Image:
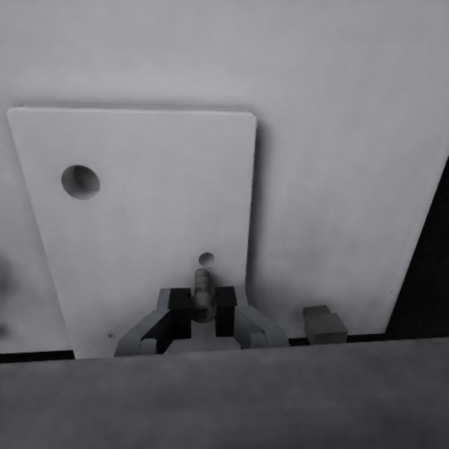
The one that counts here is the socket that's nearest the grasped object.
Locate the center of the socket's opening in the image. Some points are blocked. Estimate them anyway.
[207, 260]
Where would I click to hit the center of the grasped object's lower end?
[202, 273]
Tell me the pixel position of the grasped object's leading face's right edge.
[209, 273]
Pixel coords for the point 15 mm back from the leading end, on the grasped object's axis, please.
[202, 293]
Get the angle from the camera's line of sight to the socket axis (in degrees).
32
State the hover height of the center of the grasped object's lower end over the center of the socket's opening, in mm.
2
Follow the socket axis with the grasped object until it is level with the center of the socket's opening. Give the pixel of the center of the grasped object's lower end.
[202, 271]
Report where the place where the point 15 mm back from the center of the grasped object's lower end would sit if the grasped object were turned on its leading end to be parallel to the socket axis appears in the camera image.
[202, 290]
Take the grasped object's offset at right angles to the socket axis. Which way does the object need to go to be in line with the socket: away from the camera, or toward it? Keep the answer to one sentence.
It needs to go toward the camera.
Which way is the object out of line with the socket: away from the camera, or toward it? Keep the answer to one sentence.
It is out of line away from the camera.
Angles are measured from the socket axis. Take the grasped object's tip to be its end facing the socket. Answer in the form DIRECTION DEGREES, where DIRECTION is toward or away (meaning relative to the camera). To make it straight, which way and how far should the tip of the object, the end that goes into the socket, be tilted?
away 6
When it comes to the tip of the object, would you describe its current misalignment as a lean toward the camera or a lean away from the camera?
Toward
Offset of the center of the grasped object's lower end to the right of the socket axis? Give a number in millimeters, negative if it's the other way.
-3
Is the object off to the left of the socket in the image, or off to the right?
It's off to the left.
